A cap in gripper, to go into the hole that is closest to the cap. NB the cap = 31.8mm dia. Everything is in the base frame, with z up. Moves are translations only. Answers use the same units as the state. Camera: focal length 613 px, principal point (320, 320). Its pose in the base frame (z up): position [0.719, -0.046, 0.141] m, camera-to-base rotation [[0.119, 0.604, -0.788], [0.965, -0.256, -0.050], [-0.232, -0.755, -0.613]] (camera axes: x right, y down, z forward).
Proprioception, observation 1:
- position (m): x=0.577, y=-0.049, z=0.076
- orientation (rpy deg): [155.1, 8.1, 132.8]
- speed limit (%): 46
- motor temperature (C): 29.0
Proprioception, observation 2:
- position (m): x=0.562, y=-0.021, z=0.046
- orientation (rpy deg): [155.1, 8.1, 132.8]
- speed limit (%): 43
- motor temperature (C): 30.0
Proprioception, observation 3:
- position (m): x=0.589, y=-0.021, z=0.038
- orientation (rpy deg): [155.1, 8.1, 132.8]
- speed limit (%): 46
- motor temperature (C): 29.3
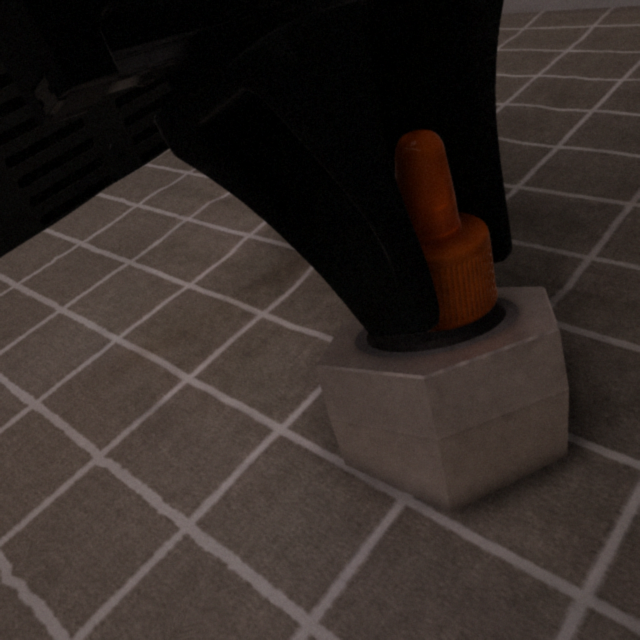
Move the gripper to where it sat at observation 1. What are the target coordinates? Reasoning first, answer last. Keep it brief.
Now at x=0.589, y=-0.021, z=0.038
Move by x=-0.012, y=-0.028, z=0.038
x: 0.589 - 0.012 = 0.577
y: -0.021 - 0.028 = -0.049
z: 0.038 + 0.038 = 0.076
Answer: x=0.577, y=-0.049, z=0.076

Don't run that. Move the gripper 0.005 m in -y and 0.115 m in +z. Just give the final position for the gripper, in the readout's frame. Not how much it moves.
x=0.589, y=-0.026, z=0.153

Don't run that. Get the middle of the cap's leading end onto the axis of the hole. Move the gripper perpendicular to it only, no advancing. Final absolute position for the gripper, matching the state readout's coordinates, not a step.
x=0.592, y=-0.024, z=0.039
